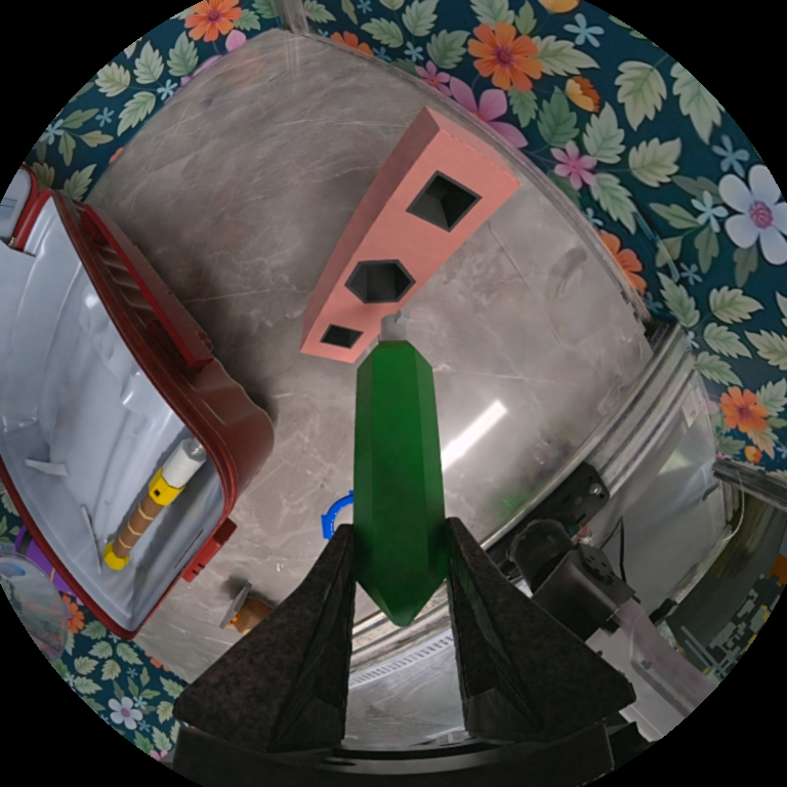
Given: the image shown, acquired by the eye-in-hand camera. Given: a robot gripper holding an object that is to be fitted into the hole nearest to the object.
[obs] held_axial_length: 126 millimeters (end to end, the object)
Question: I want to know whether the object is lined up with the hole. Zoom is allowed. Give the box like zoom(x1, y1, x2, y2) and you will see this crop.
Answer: zoom(190, 110, 620, 540)
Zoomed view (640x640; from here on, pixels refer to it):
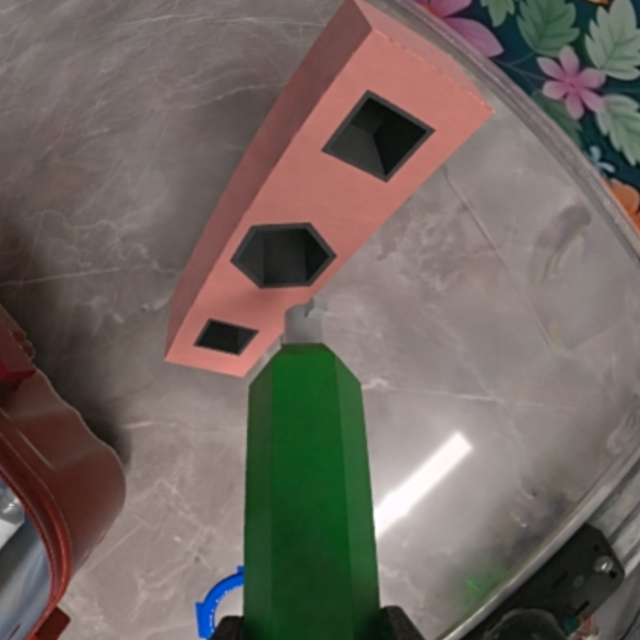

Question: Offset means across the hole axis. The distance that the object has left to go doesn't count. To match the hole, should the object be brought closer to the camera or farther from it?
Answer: Closer

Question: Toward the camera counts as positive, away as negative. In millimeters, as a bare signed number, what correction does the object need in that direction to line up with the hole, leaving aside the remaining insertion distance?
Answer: 2
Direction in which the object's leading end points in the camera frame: [-0.02, -0.88, 0.48]
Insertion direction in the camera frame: [-0.05, -0.92, 0.39]

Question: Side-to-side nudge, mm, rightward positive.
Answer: -6 mm

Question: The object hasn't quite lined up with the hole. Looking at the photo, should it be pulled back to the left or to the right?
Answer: It should be pulled back to the left.
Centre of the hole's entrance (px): [283, 257]
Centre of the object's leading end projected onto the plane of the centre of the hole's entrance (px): [299, 261]

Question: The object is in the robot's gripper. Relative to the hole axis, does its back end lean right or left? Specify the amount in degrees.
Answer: 1 degree left

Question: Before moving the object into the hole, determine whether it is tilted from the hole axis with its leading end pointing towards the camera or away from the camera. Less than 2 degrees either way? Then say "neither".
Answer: Away

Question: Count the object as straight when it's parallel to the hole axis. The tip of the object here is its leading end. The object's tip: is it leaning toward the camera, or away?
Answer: away
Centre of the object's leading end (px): [302, 315]
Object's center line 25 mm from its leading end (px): [304, 380]
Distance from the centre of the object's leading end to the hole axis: 6 mm
